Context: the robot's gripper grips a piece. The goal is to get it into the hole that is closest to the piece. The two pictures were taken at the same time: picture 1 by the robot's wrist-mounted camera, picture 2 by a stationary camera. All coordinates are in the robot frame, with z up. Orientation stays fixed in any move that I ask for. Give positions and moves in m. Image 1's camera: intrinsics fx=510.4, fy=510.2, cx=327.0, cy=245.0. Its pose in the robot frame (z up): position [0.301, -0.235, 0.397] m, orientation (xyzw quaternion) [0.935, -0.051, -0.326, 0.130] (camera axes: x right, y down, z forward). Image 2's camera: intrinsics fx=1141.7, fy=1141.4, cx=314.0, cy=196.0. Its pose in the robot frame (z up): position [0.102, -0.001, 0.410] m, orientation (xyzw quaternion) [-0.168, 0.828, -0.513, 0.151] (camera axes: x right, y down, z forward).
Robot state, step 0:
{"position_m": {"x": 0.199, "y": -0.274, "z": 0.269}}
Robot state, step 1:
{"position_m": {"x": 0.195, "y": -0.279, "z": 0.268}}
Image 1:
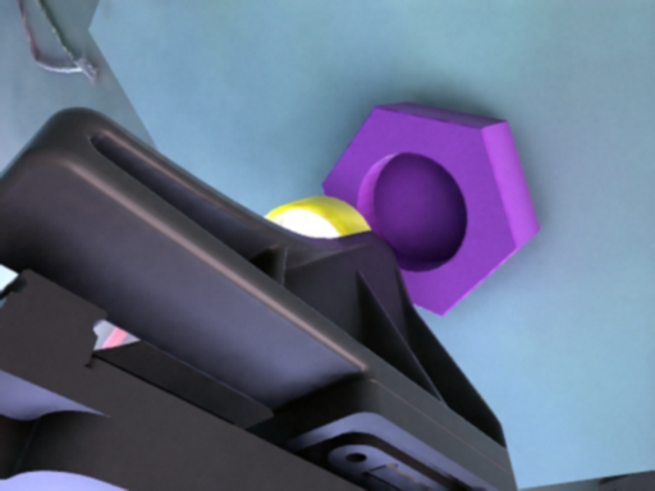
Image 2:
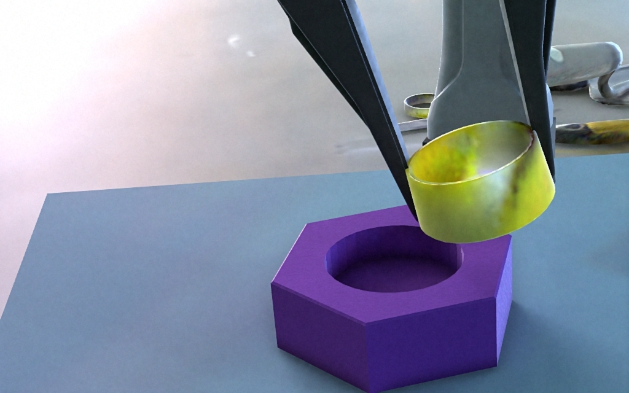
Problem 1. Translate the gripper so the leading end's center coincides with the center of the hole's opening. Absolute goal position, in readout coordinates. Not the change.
{"x": 0.220, "y": -0.270, "z": 0.253}
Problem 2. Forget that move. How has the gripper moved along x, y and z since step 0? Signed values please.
{"x": -0.004, "y": -0.005, "z": -0.001}
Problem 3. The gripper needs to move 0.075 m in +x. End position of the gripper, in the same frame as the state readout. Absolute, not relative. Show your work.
Now at {"x": 0.195, "y": -0.279, "z": 0.268}
Move by {"x": 0.075, "y": 0.000, "z": 0.000}
x: 0.195 + 0.075 = 0.270
y: -0.279 + 0.000 = -0.279
z: 0.268 + 0.000 = 0.268
Final answer: {"x": 0.270, "y": -0.279, "z": 0.268}
